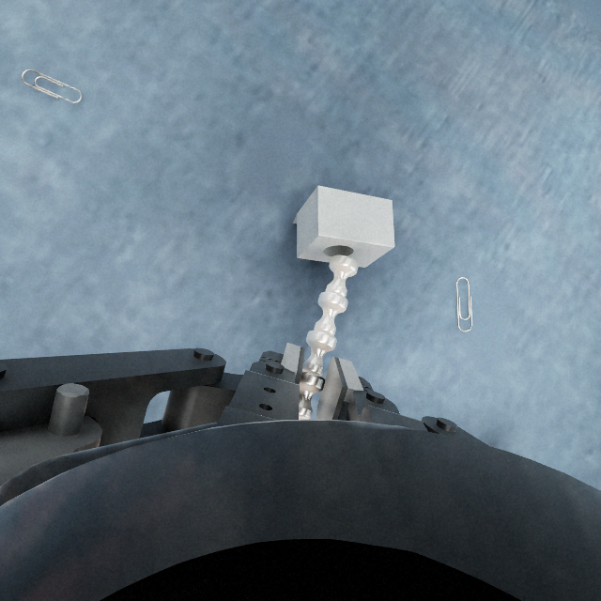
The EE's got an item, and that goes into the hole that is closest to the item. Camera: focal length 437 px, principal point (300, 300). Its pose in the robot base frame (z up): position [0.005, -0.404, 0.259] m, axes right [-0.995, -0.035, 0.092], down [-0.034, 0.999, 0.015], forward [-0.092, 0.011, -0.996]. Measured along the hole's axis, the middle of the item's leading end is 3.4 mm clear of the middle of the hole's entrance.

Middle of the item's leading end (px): (345, 260)
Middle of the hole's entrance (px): (338, 251)
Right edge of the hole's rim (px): (353, 251)
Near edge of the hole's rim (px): (338, 245)
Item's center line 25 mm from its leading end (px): (328, 318)
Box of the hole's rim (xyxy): [323, 245, 353, 257]
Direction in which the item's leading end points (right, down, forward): [0.29, -0.91, 0.29]
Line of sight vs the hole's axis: 67.3 degrees
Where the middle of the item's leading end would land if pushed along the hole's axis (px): (344, 253)
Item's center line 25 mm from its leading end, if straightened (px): (346, 321)
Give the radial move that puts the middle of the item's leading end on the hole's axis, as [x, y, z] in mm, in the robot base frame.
[2.9, -0.4, 1.2]
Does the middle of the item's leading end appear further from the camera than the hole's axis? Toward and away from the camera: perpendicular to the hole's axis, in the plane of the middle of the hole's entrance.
Yes
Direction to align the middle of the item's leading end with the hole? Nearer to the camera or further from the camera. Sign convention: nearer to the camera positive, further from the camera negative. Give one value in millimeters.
+1.8
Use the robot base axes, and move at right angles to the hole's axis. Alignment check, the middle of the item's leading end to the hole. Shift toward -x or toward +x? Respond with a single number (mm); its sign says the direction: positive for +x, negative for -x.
+2.9
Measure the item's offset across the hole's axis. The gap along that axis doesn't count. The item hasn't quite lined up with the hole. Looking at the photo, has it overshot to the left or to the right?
It has overshot to the right.
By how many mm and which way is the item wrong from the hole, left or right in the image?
2.6 mm right
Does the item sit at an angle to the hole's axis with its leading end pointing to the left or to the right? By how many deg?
Right, 16.2 degrees
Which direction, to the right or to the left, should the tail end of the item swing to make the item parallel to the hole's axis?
Right
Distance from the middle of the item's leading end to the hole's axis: 3.2 mm
